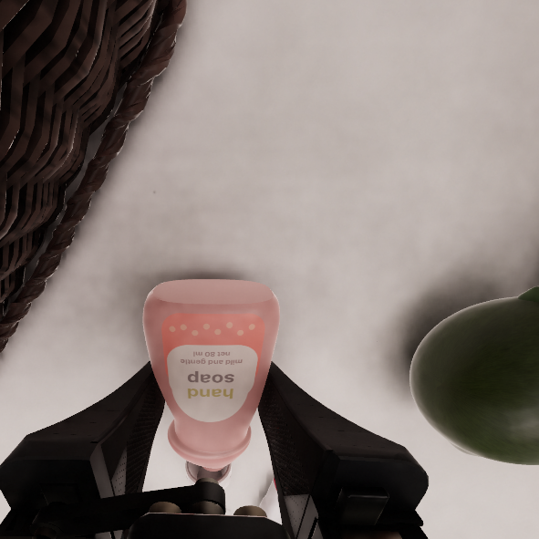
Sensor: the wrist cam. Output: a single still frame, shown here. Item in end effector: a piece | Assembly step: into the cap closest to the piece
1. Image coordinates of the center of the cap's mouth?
(208, 462)
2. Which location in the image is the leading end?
(212, 455)
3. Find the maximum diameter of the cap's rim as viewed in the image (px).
40 px
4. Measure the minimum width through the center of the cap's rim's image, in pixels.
36 px
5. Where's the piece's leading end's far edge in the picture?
(211, 440)
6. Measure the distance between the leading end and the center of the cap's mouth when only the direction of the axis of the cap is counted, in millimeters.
3 mm
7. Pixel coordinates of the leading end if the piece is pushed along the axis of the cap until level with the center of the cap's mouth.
(213, 459)
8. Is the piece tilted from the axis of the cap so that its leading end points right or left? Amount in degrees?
left, 5 degrees
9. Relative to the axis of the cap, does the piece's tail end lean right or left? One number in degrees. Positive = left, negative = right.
-5
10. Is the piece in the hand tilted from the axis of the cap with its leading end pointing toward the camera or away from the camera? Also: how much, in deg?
away, 10 degrees
